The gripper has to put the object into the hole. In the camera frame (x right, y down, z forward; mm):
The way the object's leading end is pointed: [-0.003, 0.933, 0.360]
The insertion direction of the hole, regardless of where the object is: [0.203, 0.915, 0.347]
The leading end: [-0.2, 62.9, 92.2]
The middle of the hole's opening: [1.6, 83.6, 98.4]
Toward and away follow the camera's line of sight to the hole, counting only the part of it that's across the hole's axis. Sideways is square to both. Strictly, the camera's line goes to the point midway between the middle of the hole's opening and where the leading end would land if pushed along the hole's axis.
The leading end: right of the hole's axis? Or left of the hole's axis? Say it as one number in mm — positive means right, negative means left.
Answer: 3
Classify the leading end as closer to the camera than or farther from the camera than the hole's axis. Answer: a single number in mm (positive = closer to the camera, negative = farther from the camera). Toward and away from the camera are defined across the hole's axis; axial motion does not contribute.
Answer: -1
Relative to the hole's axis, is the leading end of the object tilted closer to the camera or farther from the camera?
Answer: Farther
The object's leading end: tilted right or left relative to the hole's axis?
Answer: Left
